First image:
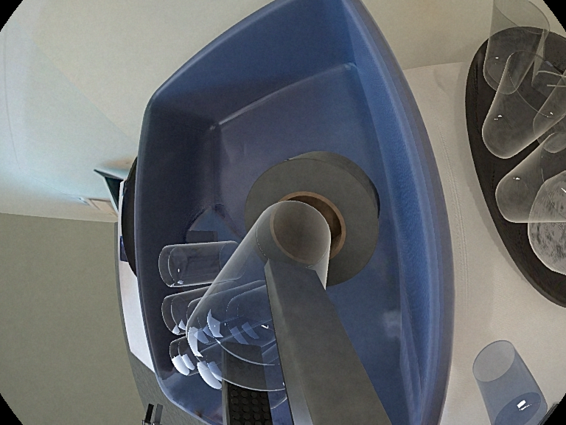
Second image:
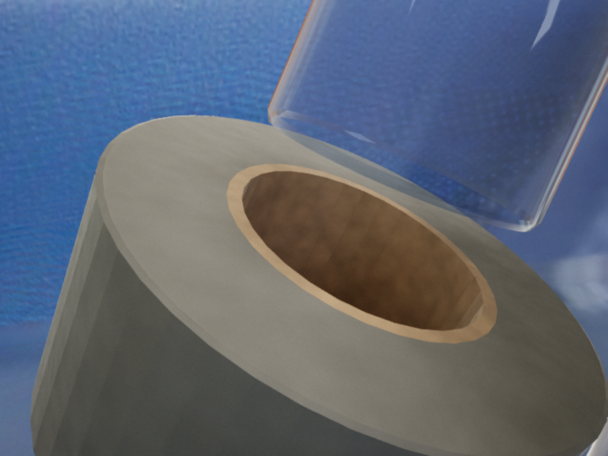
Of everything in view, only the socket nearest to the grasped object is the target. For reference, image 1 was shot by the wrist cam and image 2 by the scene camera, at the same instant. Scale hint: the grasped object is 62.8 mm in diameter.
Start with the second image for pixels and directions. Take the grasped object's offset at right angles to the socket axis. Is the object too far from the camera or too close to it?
Too close to the camera, by 6.1 mm.
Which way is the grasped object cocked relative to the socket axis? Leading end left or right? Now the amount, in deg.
5° right
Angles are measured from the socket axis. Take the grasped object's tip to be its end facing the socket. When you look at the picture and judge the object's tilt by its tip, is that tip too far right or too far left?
The tip is too far right.
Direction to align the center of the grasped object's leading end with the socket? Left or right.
Right
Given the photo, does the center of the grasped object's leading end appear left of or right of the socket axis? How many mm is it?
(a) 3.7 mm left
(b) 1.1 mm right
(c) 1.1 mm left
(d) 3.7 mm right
c
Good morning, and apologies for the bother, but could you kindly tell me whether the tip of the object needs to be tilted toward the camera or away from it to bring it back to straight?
Away
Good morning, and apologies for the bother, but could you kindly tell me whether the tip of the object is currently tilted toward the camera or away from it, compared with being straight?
Toward
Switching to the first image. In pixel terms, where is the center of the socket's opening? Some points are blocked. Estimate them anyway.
(306, 230)
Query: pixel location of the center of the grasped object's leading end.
(292, 237)
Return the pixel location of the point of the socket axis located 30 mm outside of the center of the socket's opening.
(295, 245)
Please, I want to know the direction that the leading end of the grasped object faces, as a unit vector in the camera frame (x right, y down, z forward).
[0.19, -0.30, 0.93]
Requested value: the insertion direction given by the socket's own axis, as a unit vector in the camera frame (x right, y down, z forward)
[0.36, -0.34, 0.87]
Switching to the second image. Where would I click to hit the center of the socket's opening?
(365, 239)
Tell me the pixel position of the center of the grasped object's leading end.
(398, 169)
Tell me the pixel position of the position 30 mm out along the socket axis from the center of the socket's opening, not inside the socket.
(424, 131)
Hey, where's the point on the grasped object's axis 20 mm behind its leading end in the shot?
(436, 82)
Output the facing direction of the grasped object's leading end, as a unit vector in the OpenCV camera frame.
[-0.37, 0.89, 0.26]
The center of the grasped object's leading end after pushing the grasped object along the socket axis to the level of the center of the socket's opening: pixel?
(356, 246)
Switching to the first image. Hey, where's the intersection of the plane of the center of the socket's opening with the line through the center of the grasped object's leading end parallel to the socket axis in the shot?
(300, 227)
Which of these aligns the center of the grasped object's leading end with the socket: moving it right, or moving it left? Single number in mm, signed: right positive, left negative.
5.9
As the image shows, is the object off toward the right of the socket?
No
